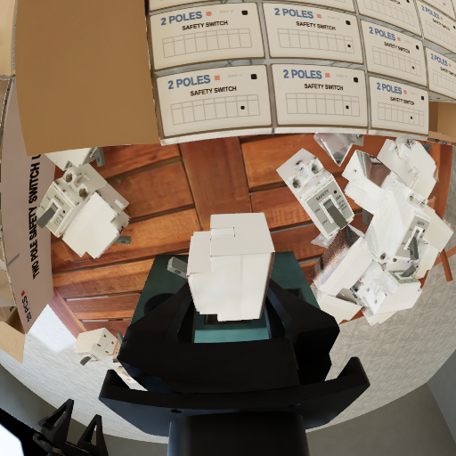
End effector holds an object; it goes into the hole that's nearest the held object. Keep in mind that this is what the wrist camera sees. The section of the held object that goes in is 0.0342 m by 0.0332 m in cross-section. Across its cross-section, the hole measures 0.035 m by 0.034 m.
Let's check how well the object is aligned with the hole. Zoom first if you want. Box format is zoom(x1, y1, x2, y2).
zoom(140, 190, 320, 370)
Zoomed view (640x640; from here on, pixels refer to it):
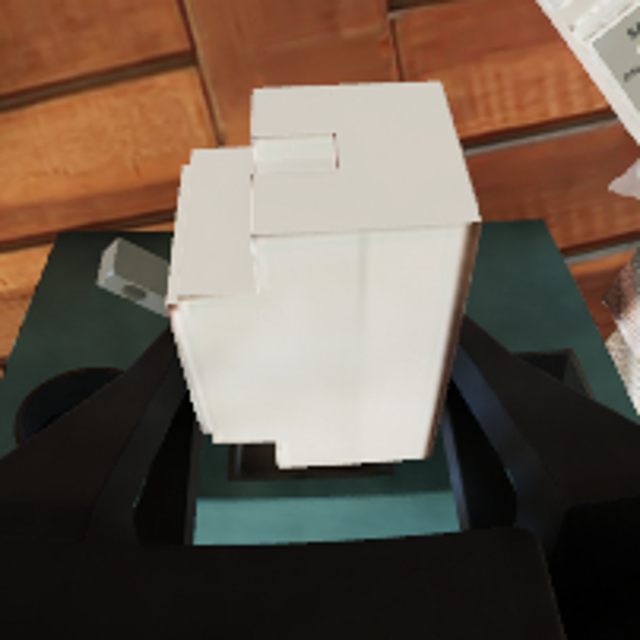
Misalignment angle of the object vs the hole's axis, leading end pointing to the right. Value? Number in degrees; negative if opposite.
1
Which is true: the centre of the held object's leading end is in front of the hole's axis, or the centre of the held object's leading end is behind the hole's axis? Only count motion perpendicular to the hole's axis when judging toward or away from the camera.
In front
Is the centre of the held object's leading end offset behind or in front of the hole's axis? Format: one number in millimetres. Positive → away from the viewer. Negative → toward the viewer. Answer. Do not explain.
-2.4
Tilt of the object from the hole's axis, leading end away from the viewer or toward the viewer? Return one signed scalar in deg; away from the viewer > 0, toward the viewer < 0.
16
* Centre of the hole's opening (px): (308,418)
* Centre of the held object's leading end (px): (349,399)
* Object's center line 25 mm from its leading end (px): (350,340)
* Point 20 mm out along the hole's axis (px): (306,356)
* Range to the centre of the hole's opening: 19.7 cm
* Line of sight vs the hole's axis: 43°
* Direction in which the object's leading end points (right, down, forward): [0.03, 0.74, 0.68]
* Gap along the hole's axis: 8.9 mm
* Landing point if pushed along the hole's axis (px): (348,425)
